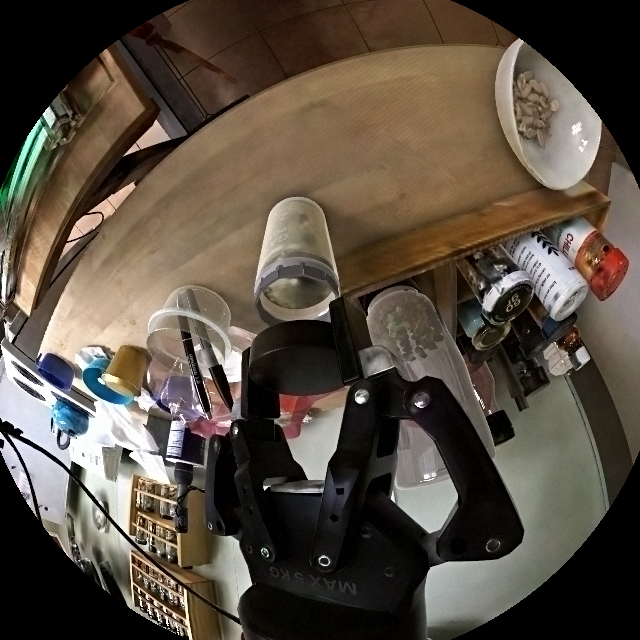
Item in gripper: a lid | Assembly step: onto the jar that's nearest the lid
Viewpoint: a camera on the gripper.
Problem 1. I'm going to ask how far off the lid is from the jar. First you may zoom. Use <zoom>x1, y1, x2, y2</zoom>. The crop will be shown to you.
<zoom>200, 230, 370, 400</zoom>
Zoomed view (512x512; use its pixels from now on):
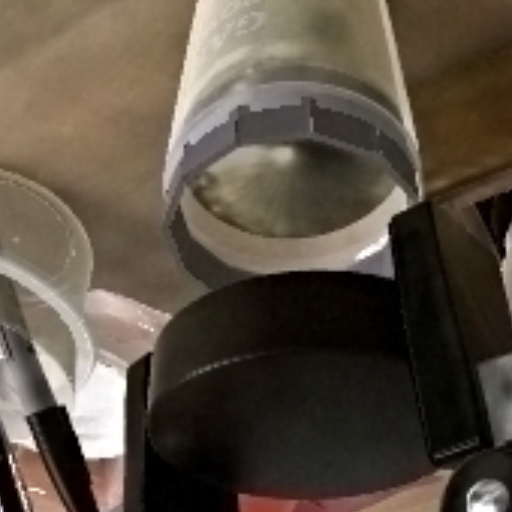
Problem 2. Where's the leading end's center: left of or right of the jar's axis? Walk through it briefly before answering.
Leading end at (313,368), jar at (293,237)
Gap along the axis ≈ 23.0 mm
Pushed straight on, it lands at (308,264)
Its miss has a component of 13.6 px right
Scale that way ≈ 5.57 px/mm
Offset = 13.6 / 5.57 = 2.4 mm
So: right
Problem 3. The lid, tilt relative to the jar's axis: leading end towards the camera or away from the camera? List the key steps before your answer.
If it were straight, the lid would be seen about 56° from end-on
It's seen about 59° from end-on
Its rear end leans 59 - 56 = 3° away from the camera, so its leading end points towards the camera
So: towards
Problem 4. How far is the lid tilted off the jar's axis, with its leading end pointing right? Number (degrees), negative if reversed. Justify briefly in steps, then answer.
Leading end at (313,368)
10 mm back along its center line: (314,422)
If it were straight, that would be at (315,421)
The difference has a component of 0.9 px left
At about 6.45 px/mm, that's 0.9 / 6.45 = 0.1 mm
Its rear end leans asin(0.1 / 10) = 1° that way, so its leading end points right
So: 1
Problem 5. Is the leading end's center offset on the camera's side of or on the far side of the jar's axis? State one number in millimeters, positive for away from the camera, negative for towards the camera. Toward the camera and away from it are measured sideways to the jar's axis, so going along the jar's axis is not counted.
7.2
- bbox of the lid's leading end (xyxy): [152, 269, 472, 436]
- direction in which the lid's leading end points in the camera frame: [-0.06, -0.78, 0.63]
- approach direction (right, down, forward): [-0.08, -0.74, 0.67]
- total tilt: 3 degrees
